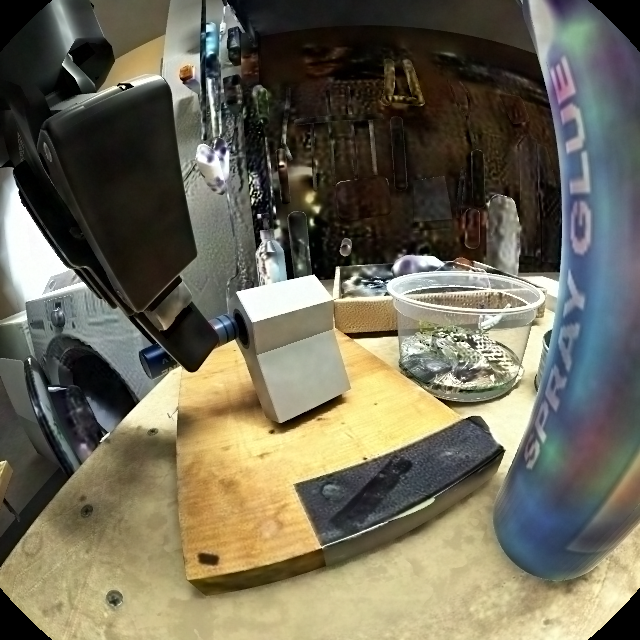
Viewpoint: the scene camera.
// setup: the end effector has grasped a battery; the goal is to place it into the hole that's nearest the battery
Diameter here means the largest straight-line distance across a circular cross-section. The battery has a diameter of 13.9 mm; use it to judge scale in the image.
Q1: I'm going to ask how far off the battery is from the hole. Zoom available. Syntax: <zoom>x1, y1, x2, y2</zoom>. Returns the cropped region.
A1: <zoom>120, 270, 260, 410</zoom>
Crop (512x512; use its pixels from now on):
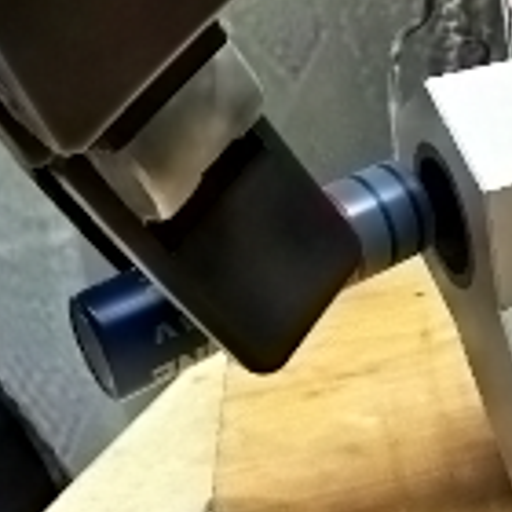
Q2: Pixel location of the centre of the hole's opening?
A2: (442, 216)
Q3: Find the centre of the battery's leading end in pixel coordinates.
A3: (413, 202)
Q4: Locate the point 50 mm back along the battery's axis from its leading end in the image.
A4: (94, 350)
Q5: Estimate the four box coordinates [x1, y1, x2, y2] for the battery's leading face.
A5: [384, 157, 443, 247]
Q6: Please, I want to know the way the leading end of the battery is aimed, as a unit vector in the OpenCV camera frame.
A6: [0.59, -0.33, 0.73]
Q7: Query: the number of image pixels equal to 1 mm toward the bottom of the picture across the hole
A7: 7.4
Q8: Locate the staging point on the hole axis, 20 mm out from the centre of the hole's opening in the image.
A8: (302, 257)
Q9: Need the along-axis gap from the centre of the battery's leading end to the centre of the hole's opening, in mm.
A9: 1.5 mm
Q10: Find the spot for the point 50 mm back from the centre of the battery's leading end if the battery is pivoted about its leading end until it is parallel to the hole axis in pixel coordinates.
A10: (69, 303)
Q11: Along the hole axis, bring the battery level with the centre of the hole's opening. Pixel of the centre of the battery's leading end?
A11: (422, 199)
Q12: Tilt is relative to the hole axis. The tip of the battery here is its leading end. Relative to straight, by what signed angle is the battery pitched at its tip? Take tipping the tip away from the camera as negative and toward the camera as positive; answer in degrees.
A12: -16°
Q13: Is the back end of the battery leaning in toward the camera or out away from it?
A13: toward
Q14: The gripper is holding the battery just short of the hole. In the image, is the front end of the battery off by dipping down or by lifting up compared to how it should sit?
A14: up
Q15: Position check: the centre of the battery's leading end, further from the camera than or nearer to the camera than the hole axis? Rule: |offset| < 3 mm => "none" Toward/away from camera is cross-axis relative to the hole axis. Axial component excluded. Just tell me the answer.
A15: further
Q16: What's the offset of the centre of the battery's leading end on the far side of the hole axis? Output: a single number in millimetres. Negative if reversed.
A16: 7.1
